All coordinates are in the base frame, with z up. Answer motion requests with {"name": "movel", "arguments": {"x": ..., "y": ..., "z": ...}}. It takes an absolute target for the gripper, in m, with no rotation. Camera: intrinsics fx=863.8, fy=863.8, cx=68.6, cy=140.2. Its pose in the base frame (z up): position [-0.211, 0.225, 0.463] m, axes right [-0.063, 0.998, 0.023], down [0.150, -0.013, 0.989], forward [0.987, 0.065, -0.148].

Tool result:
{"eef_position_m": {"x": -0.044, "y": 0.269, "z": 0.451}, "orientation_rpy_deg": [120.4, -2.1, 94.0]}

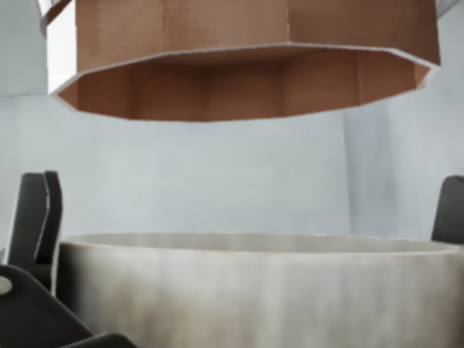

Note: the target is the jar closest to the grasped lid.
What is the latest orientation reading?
[120.4, -2.1, 94.0]

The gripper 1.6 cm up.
{"name": "movel", "arguments": {"x": -0.044, "y": 0.269, "z": 0.467}}
